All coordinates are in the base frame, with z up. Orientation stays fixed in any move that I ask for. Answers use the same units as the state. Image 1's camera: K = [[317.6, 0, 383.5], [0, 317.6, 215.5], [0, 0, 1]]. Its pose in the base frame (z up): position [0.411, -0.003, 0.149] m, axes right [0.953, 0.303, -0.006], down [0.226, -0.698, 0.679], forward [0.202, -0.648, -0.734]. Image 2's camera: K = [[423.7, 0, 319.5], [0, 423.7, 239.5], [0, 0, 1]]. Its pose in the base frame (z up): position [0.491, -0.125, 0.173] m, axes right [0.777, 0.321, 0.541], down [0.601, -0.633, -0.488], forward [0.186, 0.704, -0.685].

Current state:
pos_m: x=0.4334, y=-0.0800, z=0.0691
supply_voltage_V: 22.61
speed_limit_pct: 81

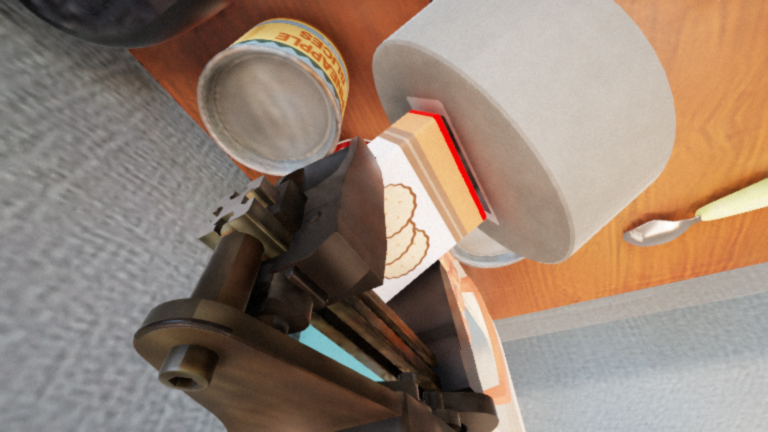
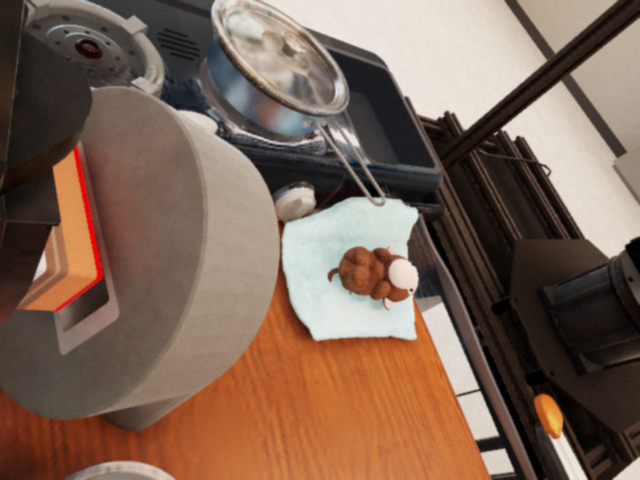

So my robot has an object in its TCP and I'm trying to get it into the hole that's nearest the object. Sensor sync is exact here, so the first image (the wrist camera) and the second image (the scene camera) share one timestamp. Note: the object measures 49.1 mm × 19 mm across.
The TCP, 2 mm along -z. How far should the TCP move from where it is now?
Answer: x=0.0000, y=0.0000, z=-0.0020
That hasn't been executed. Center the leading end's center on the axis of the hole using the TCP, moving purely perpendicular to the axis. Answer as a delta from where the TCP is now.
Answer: x=0.0016, y=-0.0042, z=-0.0037
